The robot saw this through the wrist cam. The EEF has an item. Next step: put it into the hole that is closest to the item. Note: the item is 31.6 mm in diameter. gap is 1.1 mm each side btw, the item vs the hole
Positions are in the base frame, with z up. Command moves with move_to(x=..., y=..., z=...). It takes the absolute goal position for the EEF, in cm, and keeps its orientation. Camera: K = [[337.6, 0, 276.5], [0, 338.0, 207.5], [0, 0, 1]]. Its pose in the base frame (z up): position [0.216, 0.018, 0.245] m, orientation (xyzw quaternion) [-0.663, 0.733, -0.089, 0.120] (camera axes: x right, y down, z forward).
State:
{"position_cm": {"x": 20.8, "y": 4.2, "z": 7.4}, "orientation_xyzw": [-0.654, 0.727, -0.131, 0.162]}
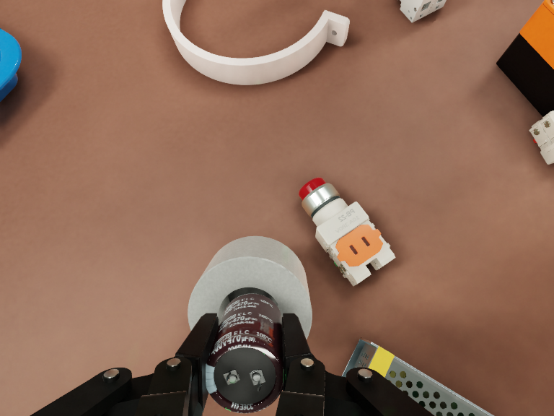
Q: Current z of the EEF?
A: 7.4 cm
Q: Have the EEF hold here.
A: move_to(x=20.8, y=4.2, z=7.4)
